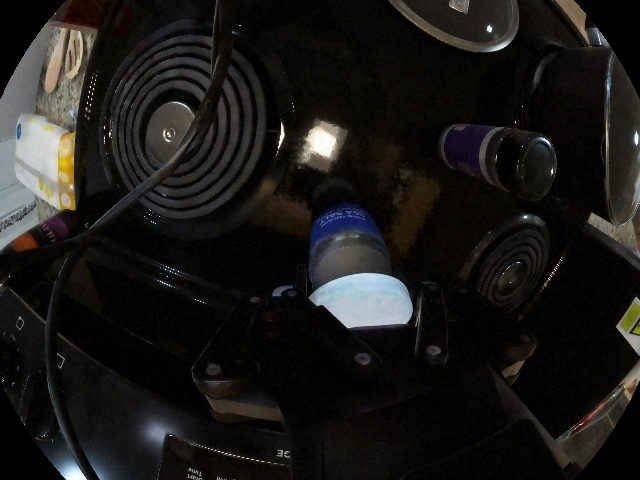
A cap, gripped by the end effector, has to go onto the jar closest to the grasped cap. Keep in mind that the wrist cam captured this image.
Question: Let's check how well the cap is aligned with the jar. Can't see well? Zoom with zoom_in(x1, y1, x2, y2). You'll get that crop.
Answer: zoom_in(260, 160, 450, 350)
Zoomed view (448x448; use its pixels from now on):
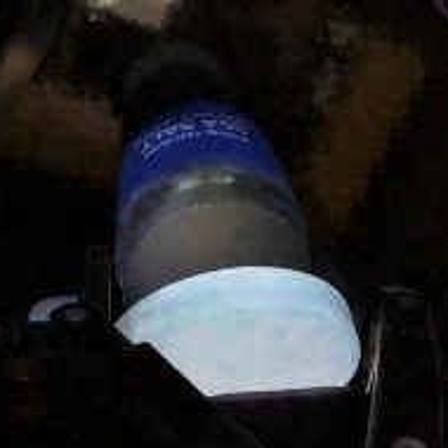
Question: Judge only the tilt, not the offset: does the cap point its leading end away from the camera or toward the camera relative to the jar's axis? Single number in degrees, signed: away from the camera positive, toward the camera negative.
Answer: -13.5
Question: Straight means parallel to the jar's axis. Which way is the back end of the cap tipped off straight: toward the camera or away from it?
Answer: The back end is tipped away from the camera.
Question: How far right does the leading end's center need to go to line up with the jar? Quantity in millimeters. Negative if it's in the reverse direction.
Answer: 0.6
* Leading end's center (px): (229, 349)
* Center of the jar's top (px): (219, 288)
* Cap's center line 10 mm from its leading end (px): (235, 382)
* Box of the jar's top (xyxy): [122, 203, 313, 358]
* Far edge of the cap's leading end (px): (240, 405)
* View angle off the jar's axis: 37.4°
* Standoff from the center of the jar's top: 27.0 mm
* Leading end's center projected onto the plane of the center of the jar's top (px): (217, 289)
